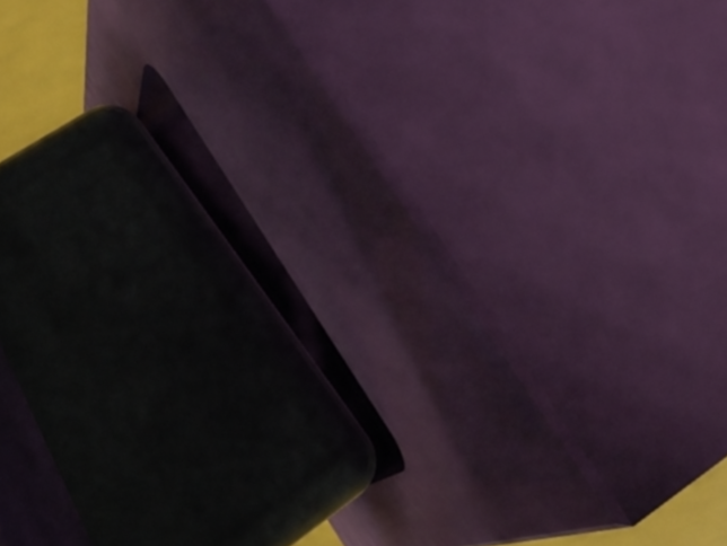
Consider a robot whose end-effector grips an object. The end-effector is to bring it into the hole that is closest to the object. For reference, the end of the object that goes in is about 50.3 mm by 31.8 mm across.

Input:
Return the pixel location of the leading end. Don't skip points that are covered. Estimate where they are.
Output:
(243, 299)

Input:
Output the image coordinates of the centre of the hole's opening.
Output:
(254, 289)

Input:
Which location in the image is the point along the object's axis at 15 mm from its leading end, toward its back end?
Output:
(133, 374)

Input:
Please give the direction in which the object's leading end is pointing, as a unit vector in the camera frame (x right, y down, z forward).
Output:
[0.80, -0.53, 0.29]

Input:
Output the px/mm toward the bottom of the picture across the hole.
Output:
8.7

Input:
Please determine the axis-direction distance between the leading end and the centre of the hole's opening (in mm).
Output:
1.7

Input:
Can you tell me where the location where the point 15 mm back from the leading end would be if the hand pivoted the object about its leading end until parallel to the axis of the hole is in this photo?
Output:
(130, 368)

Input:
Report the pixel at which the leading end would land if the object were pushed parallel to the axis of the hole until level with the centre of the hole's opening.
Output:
(255, 292)

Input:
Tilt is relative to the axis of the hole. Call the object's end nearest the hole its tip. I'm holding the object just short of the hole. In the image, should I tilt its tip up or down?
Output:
Down

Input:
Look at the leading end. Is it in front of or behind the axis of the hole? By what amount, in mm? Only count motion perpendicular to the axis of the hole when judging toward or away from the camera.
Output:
0.2 mm behind

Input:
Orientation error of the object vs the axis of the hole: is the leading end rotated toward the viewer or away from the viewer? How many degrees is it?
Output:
1.4° toward

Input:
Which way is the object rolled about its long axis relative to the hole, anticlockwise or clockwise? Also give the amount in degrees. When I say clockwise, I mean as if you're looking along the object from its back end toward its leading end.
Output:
0.7° anticlockwise

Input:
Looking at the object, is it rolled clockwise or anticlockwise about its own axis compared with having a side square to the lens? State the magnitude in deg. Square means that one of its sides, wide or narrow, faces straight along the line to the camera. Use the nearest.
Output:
6.9° anticlockwise
